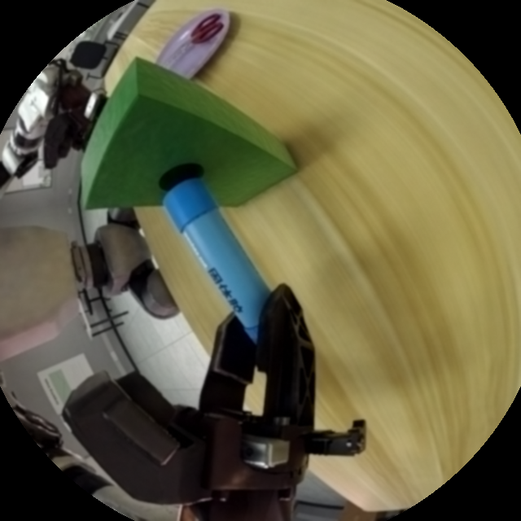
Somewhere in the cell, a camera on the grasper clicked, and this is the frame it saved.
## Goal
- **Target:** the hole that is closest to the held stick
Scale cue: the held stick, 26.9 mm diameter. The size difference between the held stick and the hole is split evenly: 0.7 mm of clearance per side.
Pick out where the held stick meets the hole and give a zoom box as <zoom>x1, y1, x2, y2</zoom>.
<zoom>90, 40, 370, 320</zoom>
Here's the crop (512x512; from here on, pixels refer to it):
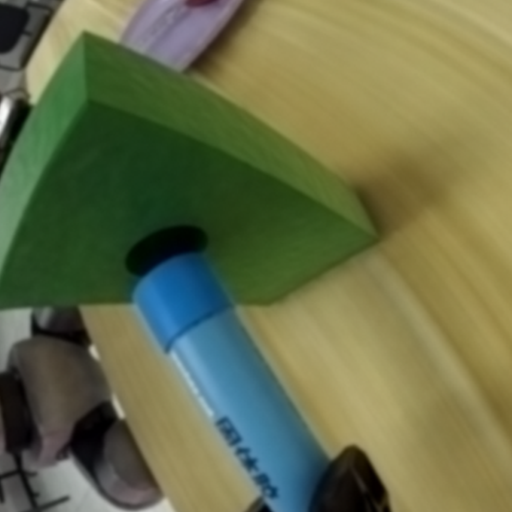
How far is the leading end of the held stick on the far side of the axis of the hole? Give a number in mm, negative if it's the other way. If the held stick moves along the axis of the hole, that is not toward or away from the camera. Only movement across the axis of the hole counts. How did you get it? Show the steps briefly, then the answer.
Leading end at (168, 278), hole at (166, 252)
Gap along the axis ≈ 7.5 mm
Pushed straight in, it lands at (162, 259)
Its miss has a component of 5.2 px away from the camera
Scale that way ≈ 1.51 px/mm
Offset = 5.2 / 1.51 = 3.4 mm
So: +3.4
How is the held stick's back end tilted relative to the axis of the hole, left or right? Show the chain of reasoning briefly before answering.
Leading end at (168, 278)
50 mm back along its center line: (251, 411)
If it were straight, that would be at (221, 427)
The difference has a component of 34.3 px right
At about 3.34 px/mm, that's 34.3 / 3.34 = 10.3 mm
Its back end leans asin(10.3 / 50) = 12° that way, so its leading end points left
So: right
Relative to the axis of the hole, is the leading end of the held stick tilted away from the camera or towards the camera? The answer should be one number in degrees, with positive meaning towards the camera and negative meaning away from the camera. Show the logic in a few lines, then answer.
If it were straight, the held stick would be seen about 63° from end-on
It's seen about 67° from end-on
Its back end leans 67 - 63 = 4° away from the camera, so its leading end points towards the camera
So: +4
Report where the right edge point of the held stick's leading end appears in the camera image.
(204, 258)
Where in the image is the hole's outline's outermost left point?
(125, 268)
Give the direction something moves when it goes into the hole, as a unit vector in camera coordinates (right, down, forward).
[-0.37, -0.93, 0.01]
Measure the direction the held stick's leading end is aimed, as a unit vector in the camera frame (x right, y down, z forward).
[-0.54, -0.84, -0.10]
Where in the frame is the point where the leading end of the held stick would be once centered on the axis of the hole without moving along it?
(172, 272)
